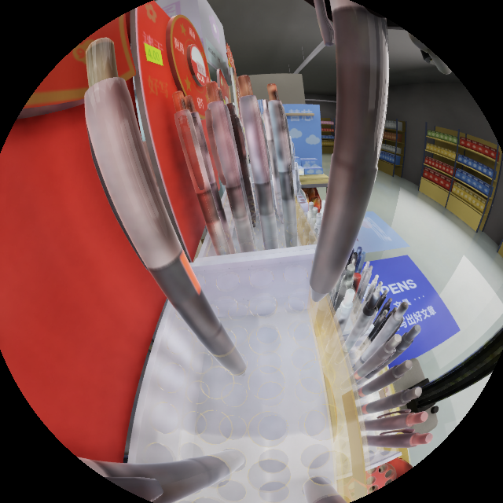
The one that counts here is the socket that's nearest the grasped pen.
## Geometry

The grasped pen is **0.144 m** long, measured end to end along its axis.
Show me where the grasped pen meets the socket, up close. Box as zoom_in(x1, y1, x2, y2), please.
zoom_in(240, 230, 340, 330)
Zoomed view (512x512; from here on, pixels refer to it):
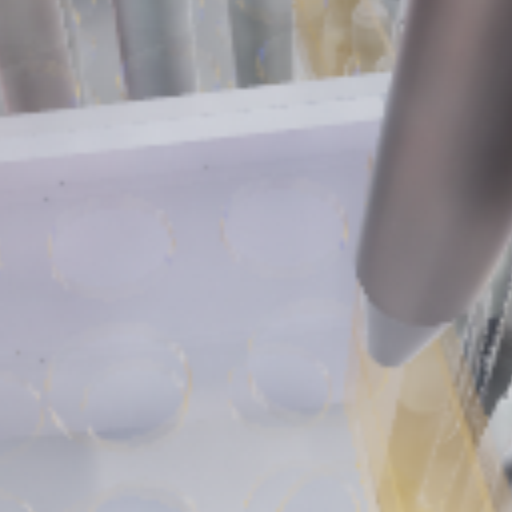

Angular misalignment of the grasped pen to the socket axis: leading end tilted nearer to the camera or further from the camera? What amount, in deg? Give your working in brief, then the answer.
Leading end at [387, 352]
30 mm back along its center line: [475, 106]
If it were straight, that would be at [436, 50]
The difference has a component of 45.2 px nearer to the camera
At about 9.42 px/mm, that's 45.2 / 9.42 = 4.8 mm
Its top leans asin(4.8 / 30) = 9° that way, so its leading end points further from the camera
Answer: 9 degrees further

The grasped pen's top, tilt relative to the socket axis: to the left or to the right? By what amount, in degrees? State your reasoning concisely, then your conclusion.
Leading end at [387, 352]
30 mm back along its center line: [475, 106]
If it were straight, that would be at [436, 50]
The difference has a component of 40.1 px to the right
At about 15.91 px/mm, that's 40.1 / 15.91 = 2.5 mm
Its top leans asin(2.5 / 30) = 5° that way, so its leading end points to the left
Answer: 5 degrees right
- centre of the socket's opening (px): [318, 355]
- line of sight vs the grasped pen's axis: 30 degrees
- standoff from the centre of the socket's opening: 2.5 mm
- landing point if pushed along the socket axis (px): [383, 370]
